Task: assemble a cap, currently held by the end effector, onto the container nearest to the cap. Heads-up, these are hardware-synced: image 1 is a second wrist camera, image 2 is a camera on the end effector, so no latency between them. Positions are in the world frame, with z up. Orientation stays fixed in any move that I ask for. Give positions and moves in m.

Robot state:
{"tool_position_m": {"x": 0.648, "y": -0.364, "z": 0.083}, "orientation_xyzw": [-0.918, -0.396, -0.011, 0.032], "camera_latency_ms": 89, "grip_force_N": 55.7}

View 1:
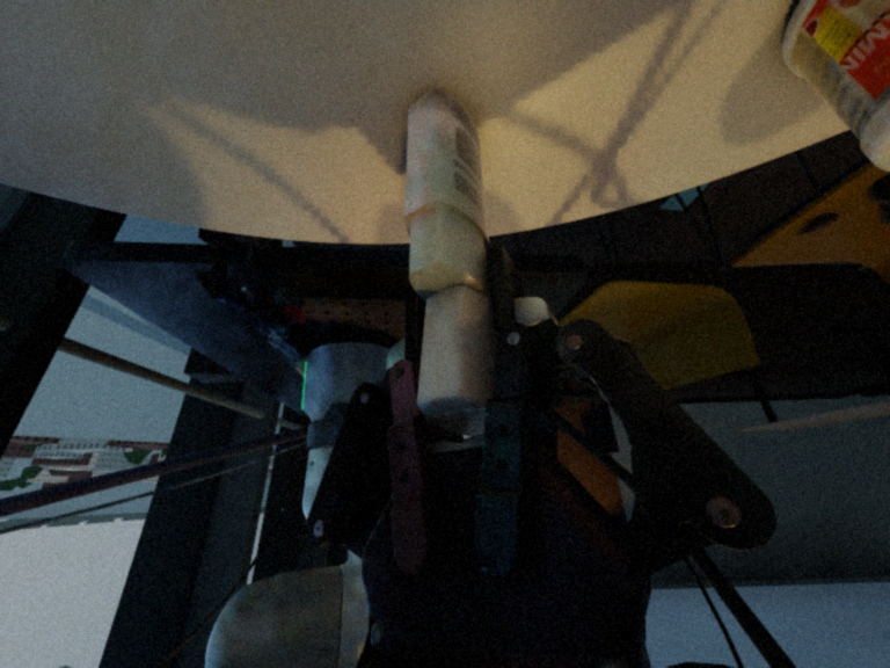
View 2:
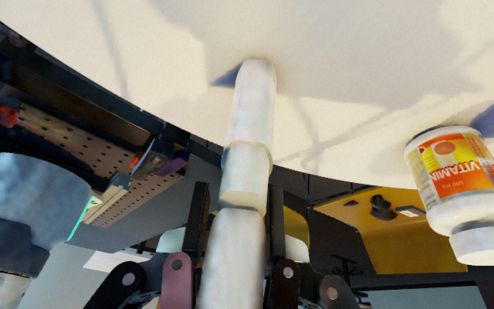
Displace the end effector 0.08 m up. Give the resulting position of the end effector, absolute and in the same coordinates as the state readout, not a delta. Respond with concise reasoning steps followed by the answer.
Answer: Now at {"x": 0.648, "y": -0.364, "z": 0.083}
Move by {"x": 0.000, "y": 0.000, "z": 0.080}
x: 0.648 + 0.000 = 0.648
y: -0.364 + 0.000 = -0.364
z: 0.083 + 0.080 = 0.163
Answer: {"x": 0.648, "y": -0.364, "z": 0.163}

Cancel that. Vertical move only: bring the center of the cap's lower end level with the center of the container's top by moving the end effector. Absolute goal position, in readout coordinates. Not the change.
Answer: {"x": 0.648, "y": -0.364, "z": 0.078}

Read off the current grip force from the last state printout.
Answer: 55.7 N
